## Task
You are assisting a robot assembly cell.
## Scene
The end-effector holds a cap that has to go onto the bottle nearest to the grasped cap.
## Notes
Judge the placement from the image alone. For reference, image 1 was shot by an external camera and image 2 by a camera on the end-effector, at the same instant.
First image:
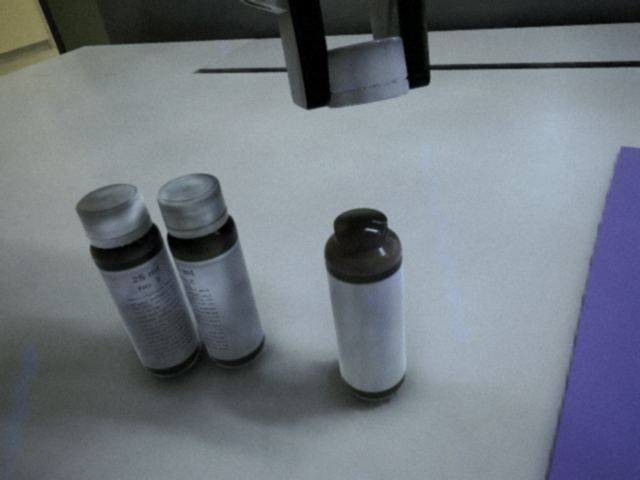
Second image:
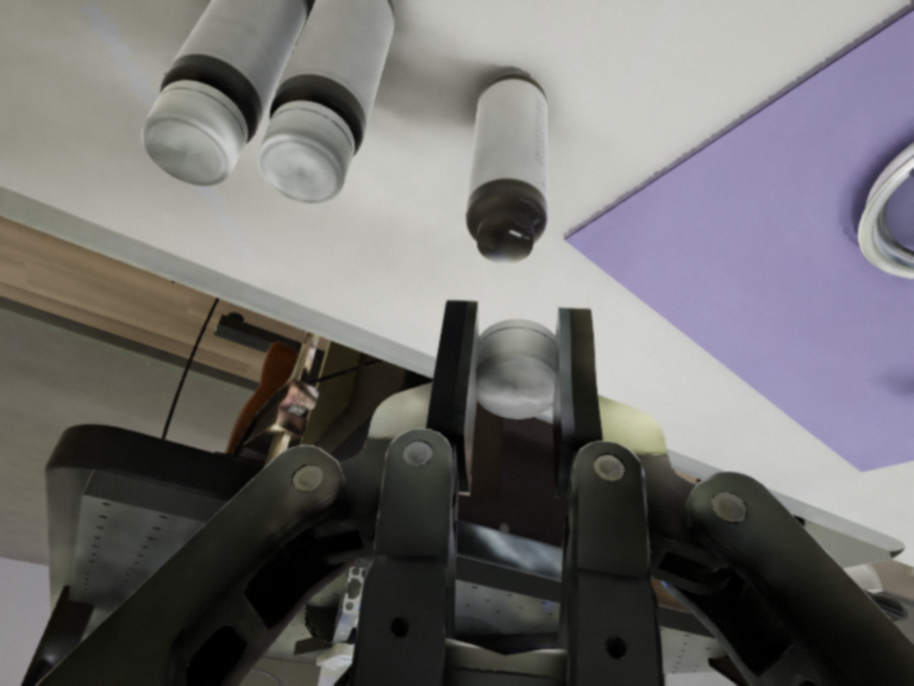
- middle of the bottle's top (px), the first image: [360, 221]
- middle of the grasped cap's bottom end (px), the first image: [367, 100]
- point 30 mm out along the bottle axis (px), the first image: [352, 125]
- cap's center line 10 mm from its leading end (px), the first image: [361, 59]
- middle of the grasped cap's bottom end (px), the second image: [517, 351]
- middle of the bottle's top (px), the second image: [504, 245]
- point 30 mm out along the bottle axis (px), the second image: [500, 330]
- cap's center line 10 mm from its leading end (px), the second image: [516, 379]
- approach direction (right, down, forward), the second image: [0.08, -0.82, 0.56]
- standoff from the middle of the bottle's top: 36 mm
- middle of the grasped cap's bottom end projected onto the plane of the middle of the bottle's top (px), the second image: [521, 246]
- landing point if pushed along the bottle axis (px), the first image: [375, 219]
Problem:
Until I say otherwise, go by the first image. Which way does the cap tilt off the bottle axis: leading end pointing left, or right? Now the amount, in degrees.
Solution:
5° right
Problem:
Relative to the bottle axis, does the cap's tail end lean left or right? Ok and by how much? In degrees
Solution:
5° left
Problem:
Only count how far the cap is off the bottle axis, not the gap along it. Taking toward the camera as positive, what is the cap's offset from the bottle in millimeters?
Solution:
-1 mm
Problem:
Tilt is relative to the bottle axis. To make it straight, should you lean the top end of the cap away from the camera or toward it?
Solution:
toward
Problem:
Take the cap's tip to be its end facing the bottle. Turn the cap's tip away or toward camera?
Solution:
away
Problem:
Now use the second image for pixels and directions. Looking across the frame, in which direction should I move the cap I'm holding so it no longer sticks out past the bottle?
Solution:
To the left.
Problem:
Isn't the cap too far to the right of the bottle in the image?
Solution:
Yes
